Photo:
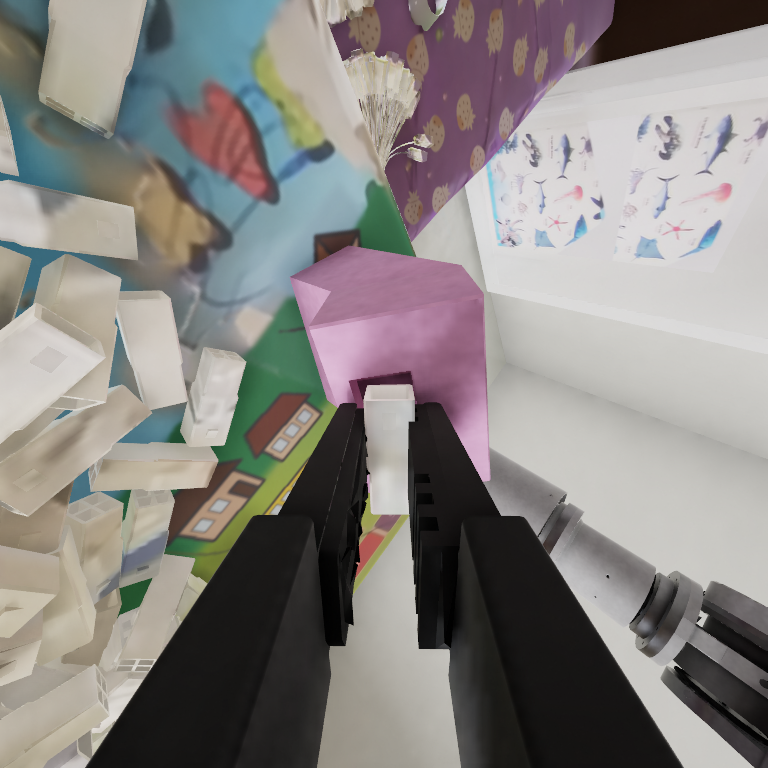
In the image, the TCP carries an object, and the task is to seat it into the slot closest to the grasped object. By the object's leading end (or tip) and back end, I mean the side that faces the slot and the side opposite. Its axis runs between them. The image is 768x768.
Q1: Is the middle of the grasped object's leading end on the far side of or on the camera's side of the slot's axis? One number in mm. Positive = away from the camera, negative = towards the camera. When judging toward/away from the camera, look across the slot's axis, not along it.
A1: 0.0
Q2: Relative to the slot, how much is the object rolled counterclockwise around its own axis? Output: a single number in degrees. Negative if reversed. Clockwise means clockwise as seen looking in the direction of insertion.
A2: -10
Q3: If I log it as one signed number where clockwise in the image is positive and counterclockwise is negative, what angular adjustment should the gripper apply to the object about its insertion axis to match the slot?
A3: -10°
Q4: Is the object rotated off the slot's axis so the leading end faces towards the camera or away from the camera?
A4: Away
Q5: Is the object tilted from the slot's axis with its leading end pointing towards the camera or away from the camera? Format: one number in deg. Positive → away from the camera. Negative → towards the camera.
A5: 15
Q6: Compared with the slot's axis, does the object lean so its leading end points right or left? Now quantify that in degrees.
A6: Left, 1°
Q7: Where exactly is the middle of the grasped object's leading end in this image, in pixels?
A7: (390, 438)
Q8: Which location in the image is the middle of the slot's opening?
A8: (392, 428)
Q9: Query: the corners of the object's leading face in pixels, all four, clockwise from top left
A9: (367, 385), (411, 384), (411, 487), (371, 487)
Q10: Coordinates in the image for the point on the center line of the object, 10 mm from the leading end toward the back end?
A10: (390, 463)
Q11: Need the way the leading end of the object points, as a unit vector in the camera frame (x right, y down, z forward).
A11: [0.03, -0.31, 0.95]
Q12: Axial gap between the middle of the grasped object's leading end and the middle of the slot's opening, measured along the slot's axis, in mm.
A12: 3.5 mm
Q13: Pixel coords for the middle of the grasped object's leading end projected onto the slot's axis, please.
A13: (392, 438)
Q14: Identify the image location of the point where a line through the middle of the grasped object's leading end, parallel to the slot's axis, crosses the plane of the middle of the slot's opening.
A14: (390, 428)
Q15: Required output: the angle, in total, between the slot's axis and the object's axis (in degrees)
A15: 15°
